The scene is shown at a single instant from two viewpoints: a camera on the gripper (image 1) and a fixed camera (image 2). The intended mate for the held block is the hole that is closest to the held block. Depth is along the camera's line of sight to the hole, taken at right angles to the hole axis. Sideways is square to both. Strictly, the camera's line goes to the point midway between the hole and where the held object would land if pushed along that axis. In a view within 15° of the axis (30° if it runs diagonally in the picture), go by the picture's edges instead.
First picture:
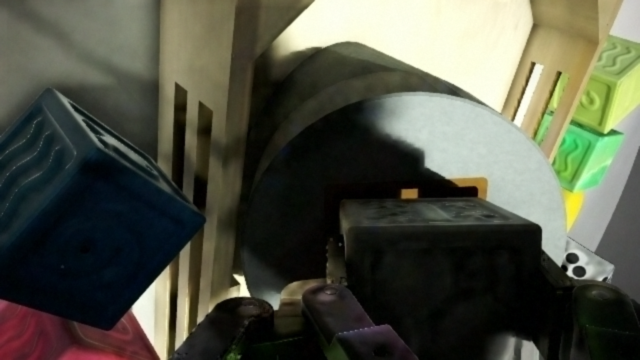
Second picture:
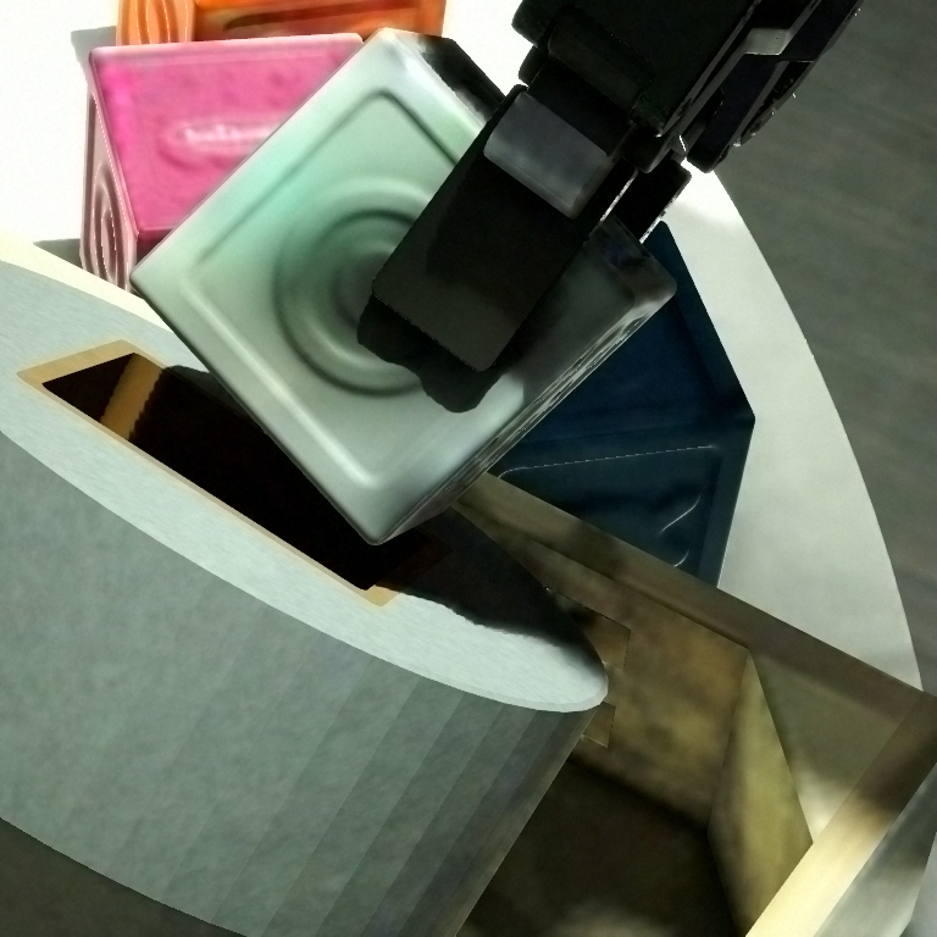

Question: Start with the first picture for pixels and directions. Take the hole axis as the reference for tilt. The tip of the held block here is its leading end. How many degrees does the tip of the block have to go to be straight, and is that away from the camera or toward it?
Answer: 15°, toward the camera
